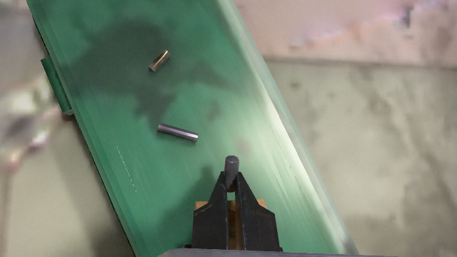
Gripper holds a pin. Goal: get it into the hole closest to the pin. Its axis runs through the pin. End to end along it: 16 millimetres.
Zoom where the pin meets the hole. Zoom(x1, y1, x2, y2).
zoom(160, 120, 280, 240)
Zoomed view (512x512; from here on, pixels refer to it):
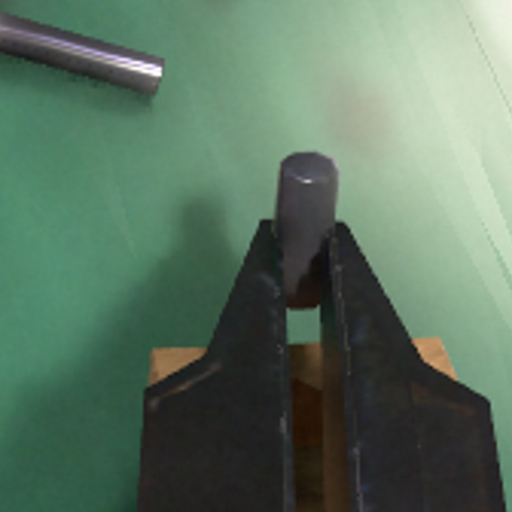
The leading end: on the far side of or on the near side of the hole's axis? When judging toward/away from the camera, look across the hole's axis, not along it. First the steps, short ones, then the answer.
Leading end at (296, 293), hole at (283, 412)
Gap along the axis ≈ 8.3 mm
Pushed straight in, it lands at (290, 362)
Its miss has a component of 50.3 px to the far side
Scale that way ≈ 6.16 px/mm
Offset = 50.3 / 6.16 = 8.2 mm
Answer: Far side
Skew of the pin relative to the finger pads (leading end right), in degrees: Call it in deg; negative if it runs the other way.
-1
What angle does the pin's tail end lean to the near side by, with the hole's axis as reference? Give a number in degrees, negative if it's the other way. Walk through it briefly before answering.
If it were straight, the pin would be seen about 56° from end-on
It's seen about 51° from end-on
Its tail end leans 56 - 51 = 5° to the near side, so its leading end points to the far side
Answer: 5
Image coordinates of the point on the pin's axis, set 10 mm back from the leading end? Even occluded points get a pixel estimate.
(305, 212)
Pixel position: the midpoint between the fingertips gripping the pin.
(299, 224)
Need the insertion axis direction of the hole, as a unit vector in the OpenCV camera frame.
[-0.08, 0.89, 0.45]
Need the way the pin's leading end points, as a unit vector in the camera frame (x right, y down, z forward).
[-0.08, 0.84, 0.53]
